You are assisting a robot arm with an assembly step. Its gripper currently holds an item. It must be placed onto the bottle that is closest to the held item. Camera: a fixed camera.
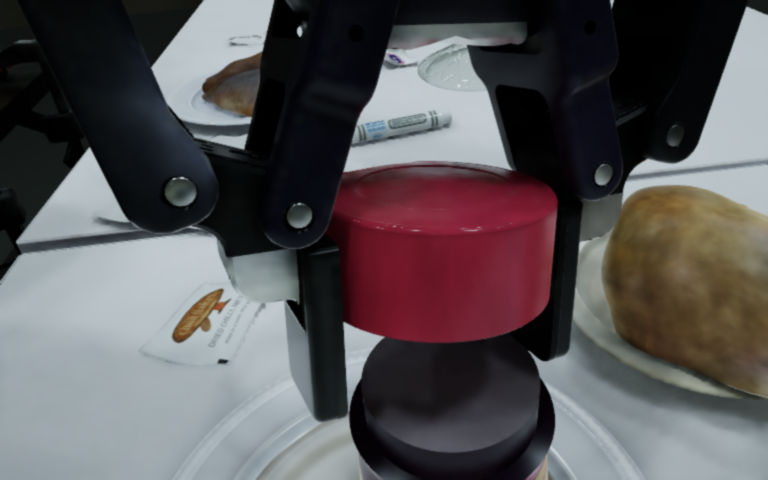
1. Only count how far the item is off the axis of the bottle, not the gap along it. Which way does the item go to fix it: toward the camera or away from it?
Toward the camera, 3.0 mm.
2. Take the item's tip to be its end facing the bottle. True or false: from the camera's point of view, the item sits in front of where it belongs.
False
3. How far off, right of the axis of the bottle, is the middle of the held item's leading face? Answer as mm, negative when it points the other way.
-3.1
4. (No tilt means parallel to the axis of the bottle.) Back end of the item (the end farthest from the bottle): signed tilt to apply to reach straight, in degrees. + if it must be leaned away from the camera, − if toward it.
-13.7°
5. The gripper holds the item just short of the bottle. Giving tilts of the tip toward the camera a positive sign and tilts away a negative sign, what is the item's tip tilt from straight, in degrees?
+13.7°
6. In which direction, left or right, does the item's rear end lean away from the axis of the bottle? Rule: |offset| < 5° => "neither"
neither
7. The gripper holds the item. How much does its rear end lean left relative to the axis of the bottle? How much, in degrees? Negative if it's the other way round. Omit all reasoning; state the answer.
-3.6
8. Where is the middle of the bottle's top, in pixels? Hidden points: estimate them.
(449, 375)
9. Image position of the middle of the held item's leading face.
(431, 283)
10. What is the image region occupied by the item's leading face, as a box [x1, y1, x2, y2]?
[316, 242, 548, 343]
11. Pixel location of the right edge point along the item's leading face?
(547, 286)
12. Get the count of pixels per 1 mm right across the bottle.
4.2
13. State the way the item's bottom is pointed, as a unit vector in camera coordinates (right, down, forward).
[0.01, 0.93, 0.36]
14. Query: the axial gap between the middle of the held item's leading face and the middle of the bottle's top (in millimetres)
25.7
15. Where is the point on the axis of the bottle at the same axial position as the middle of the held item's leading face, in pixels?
(446, 292)
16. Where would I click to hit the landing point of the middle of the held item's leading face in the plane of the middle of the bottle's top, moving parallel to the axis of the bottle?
(435, 366)
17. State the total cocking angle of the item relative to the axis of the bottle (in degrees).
14.1
